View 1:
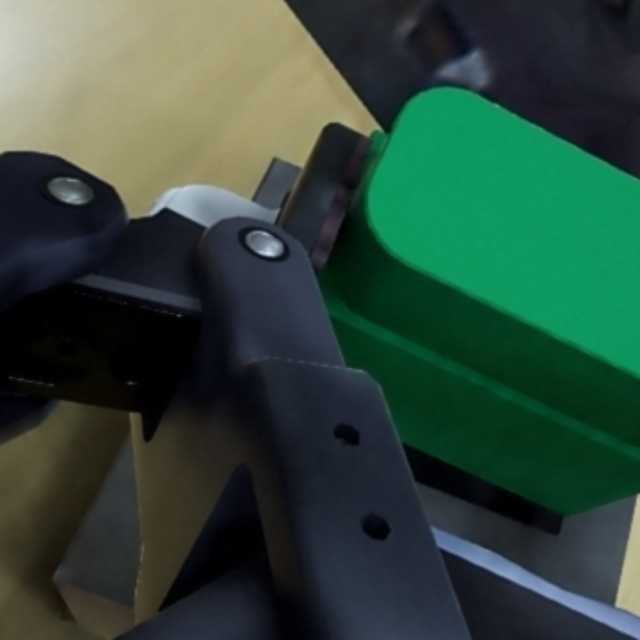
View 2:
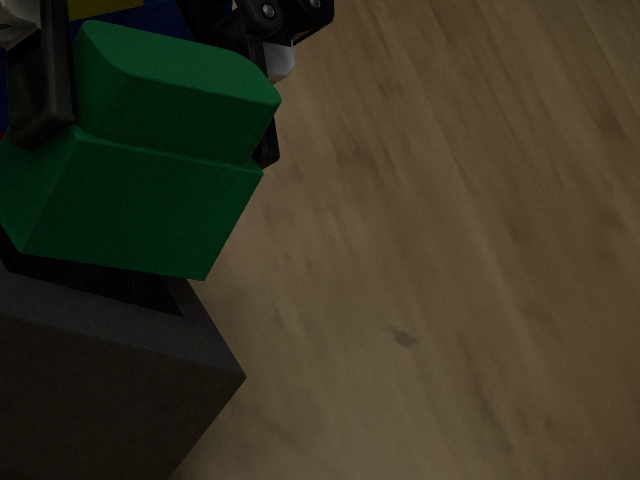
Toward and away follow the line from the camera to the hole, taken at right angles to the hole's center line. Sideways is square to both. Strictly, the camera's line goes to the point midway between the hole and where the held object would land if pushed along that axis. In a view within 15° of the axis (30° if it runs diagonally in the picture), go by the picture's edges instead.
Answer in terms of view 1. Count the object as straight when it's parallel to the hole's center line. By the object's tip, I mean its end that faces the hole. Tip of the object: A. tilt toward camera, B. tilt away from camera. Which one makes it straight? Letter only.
A
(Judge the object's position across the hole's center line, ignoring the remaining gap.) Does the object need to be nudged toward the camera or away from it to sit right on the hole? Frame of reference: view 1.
Toward it
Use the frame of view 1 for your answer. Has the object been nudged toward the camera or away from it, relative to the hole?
Away from it
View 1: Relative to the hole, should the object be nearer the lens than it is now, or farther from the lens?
Nearer
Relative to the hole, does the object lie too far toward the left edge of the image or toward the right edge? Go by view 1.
It lies too far toward the right edge.
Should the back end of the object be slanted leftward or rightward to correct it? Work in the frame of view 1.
It should be slanted leftward.
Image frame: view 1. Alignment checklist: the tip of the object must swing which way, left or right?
right
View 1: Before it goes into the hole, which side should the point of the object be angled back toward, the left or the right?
It should be angled back toward the right.
